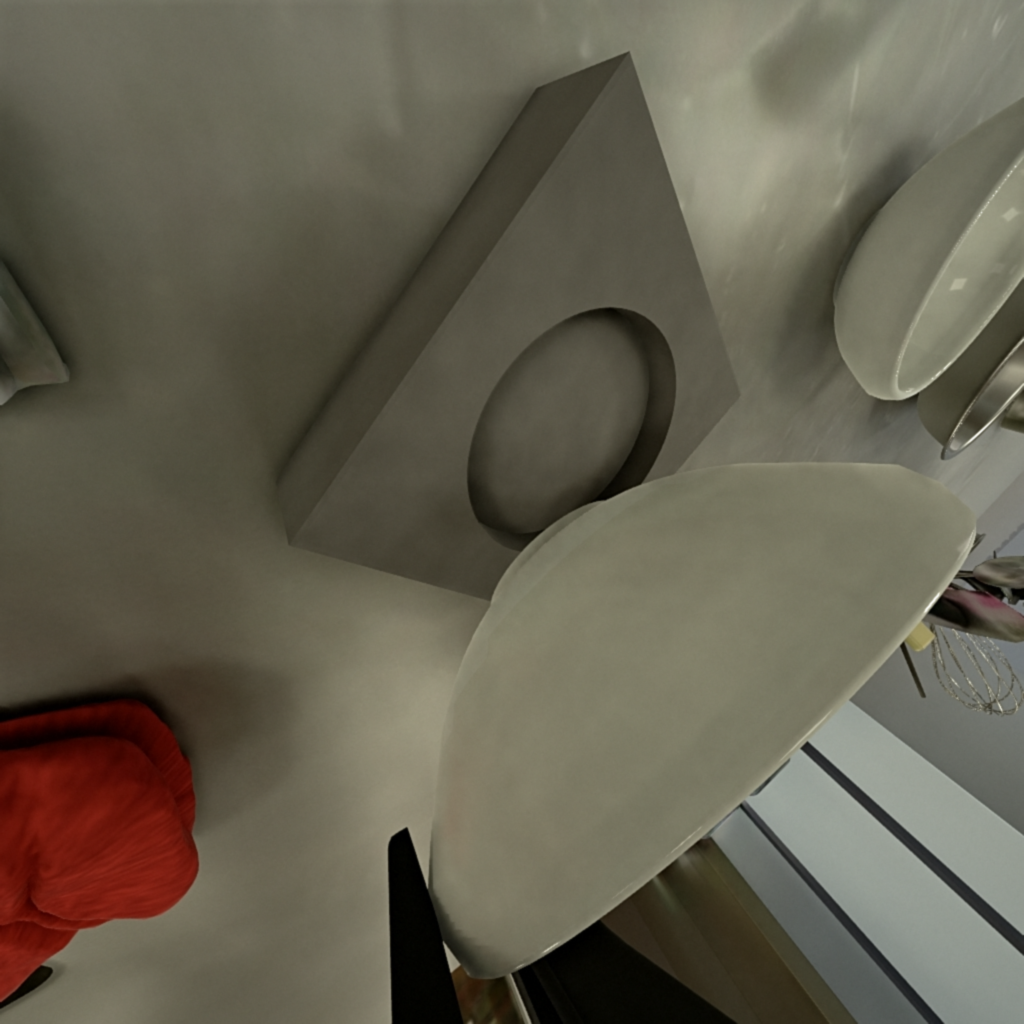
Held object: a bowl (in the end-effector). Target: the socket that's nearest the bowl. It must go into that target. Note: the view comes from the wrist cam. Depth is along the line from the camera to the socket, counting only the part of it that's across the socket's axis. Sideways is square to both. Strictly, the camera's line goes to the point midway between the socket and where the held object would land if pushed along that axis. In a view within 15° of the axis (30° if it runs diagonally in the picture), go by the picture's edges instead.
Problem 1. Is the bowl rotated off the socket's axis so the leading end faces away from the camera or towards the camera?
towards
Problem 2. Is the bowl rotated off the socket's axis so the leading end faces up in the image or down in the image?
up
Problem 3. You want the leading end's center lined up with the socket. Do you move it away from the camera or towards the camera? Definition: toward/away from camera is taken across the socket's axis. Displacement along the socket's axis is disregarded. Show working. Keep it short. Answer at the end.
Leading end at (560, 566), socket at (582, 449)
Gap along the axis ≈ 24.0 mm
Pushed straight in, it lands at (516, 521)
Its miss has a component of 4.6 px towards the camera
Scale that way ≈ 2.03 px/mm
Offset = 4.6 / 2.03 = 2.3 mm
Final answer: away
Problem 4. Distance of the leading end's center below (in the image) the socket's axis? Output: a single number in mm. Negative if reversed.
+31.6
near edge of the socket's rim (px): (507, 367)
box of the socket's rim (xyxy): [467, 308, 676, 552]
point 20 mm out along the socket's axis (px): (626, 478)
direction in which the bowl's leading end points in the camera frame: [-0.57, -0.63, 0.53]
